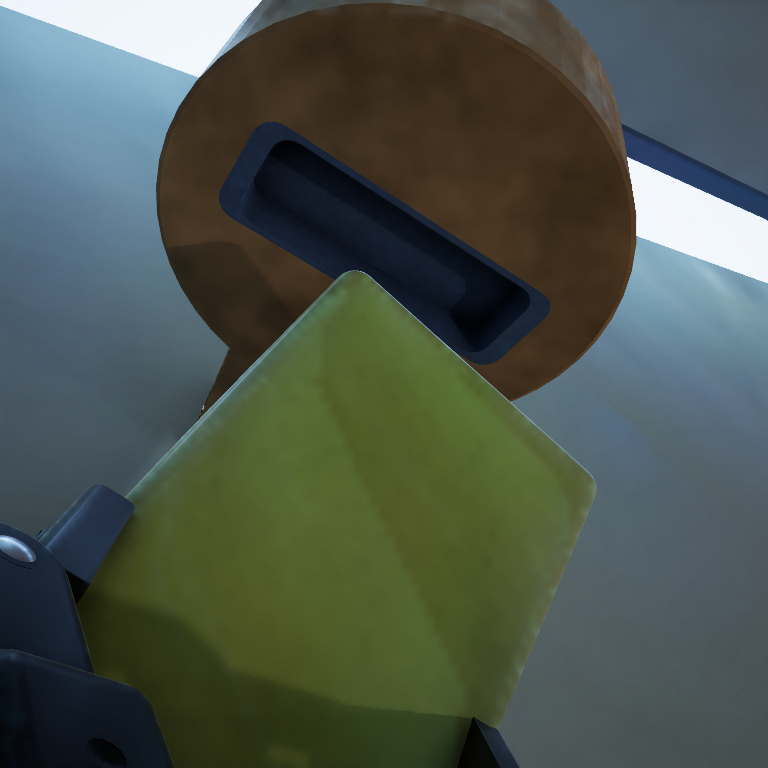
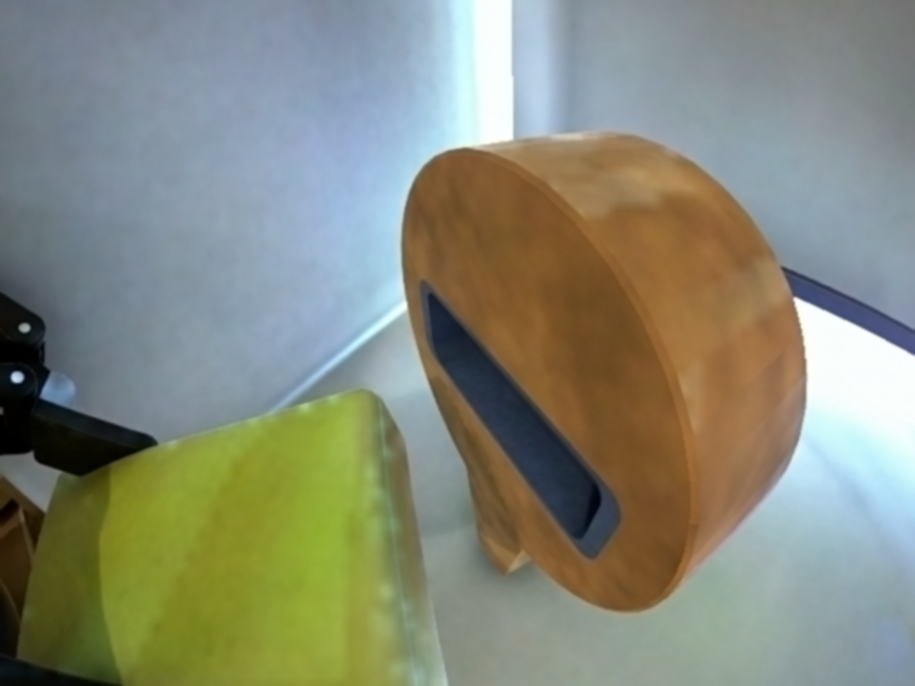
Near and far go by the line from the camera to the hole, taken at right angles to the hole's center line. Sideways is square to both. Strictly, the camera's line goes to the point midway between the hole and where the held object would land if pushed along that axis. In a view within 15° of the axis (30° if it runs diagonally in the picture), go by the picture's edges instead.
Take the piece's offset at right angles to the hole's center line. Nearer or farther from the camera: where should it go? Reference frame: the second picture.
farther
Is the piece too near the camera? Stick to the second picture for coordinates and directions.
Yes
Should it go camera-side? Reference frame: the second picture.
No.
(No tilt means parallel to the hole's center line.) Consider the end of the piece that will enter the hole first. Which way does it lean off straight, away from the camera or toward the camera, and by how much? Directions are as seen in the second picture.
Toward the camera, 17°
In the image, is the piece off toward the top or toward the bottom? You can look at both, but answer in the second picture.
Bottom
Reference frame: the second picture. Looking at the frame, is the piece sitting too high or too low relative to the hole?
Too low
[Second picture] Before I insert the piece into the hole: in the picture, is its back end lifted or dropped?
Lifted
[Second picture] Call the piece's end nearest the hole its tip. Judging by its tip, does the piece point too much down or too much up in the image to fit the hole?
down
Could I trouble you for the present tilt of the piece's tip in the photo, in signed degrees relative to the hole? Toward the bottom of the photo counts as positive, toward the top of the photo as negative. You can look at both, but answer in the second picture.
+10°
